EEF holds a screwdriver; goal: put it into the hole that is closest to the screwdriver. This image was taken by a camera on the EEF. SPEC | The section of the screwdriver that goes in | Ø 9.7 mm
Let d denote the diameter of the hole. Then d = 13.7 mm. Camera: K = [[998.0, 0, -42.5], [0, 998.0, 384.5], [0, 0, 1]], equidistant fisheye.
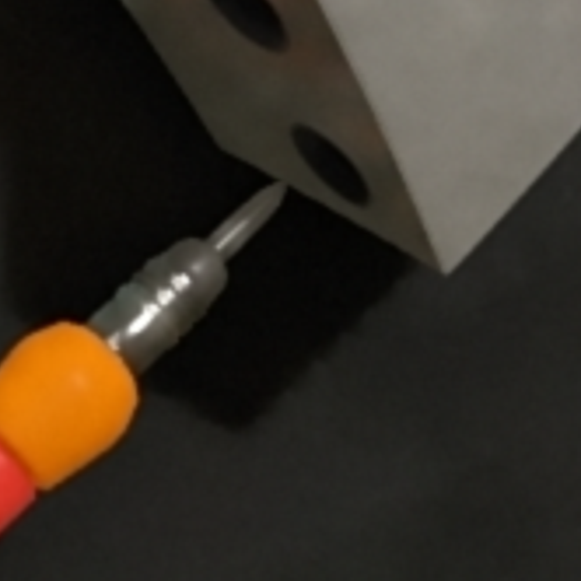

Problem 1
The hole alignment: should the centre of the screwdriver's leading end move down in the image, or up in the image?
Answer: down

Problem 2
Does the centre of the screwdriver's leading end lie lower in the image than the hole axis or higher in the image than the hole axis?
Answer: higher

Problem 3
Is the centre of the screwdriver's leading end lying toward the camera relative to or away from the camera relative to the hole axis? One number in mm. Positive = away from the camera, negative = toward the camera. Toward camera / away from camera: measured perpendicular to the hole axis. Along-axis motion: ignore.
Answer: +2.0

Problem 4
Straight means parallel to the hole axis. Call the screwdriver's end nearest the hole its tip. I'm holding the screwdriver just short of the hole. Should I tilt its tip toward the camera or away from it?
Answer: Toward the camera.

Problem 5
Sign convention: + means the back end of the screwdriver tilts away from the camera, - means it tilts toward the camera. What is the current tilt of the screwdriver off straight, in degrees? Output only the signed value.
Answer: -12

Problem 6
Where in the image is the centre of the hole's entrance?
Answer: (330, 166)

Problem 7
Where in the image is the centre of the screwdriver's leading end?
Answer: (284, 183)

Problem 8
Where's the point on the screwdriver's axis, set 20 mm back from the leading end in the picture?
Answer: (186, 279)

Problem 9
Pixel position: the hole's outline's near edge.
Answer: (343, 154)

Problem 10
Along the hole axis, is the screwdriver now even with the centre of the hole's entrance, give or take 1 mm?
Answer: no

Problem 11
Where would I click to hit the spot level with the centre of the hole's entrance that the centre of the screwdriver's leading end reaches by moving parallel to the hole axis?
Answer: (313, 155)

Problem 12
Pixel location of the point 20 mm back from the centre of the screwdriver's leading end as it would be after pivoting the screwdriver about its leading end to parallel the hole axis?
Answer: (180, 285)

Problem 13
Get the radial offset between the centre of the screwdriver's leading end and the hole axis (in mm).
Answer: 3.3
